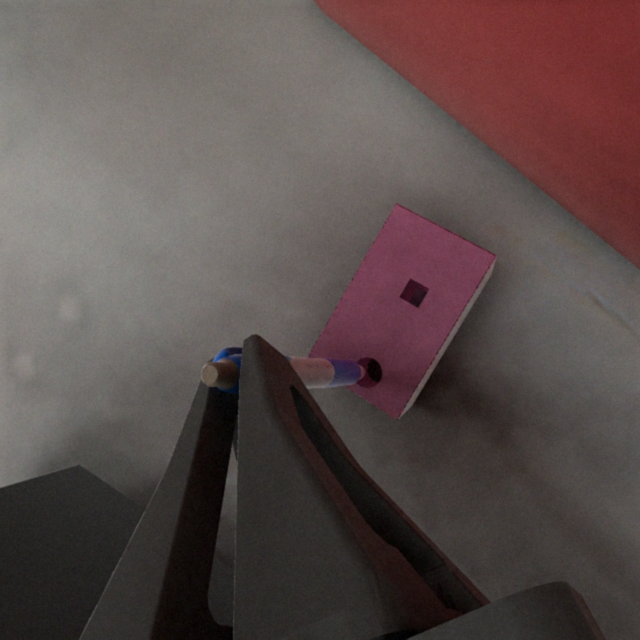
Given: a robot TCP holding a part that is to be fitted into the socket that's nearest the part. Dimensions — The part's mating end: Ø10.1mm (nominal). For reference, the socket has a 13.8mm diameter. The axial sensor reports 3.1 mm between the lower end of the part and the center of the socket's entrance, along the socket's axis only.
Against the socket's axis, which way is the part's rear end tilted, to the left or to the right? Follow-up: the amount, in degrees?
Left, 2°
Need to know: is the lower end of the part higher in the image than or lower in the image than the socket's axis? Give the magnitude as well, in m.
Higher, 0.0003 m
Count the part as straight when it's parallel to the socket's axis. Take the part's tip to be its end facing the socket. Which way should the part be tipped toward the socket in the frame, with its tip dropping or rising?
rising
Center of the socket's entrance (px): [367, 372]
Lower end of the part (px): [361, 372]
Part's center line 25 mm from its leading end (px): [346, 372]
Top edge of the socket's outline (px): [367, 357]
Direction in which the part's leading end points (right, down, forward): [0.30, 0.09, 0.95]
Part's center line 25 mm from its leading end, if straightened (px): [348, 375]
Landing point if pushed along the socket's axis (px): [362, 371]
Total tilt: 3°
